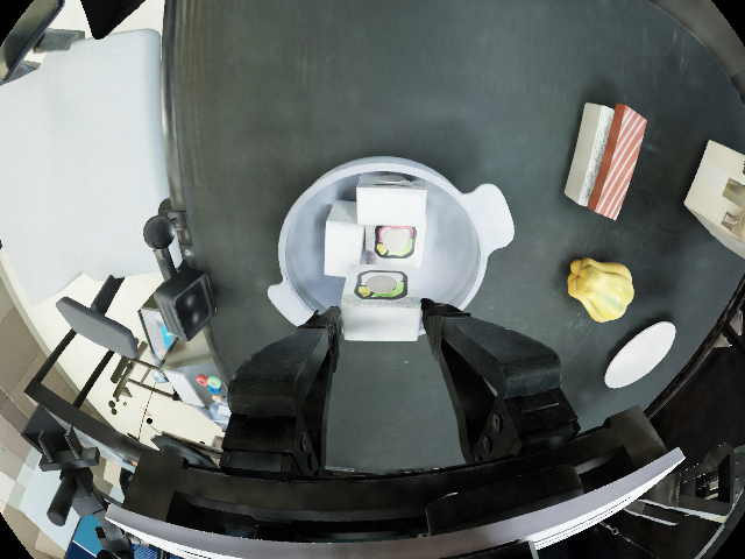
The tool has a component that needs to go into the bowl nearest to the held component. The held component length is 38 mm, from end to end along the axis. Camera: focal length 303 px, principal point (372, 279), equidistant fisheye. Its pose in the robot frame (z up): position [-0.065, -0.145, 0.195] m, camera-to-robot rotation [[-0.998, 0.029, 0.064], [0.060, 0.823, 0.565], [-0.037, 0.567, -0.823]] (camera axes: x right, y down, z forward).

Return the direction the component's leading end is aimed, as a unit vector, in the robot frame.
[-0.01, 0.01, -1.00]

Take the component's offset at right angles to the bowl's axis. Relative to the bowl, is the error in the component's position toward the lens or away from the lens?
Away from the lens

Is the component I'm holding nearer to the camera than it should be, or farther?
It's farther than it should be.

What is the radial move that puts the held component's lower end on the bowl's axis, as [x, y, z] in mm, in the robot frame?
[-0.8, -7.9, 0.0]

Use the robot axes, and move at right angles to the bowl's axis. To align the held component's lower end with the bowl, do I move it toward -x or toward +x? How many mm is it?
0.8 mm -x

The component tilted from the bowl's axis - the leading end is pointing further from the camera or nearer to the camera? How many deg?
1° further

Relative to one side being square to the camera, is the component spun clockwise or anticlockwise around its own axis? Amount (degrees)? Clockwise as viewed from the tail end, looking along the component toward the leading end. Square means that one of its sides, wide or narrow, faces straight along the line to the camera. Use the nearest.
2° anticlockwise

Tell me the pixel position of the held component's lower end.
(382, 280)

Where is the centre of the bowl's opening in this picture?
(383, 267)

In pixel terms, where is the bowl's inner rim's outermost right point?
(479, 269)

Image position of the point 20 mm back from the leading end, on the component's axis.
(381, 302)

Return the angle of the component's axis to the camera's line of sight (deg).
34

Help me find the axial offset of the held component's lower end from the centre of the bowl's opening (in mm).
1.6

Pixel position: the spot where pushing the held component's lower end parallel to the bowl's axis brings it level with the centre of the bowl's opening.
(382, 278)

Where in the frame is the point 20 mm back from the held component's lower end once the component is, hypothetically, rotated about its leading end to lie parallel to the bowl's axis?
(381, 302)
